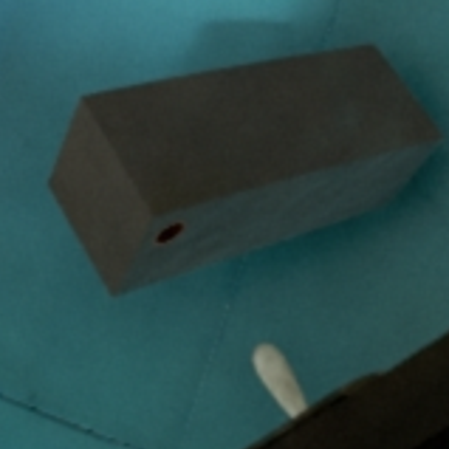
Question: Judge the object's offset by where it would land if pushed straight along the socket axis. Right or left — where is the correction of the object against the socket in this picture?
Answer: Left
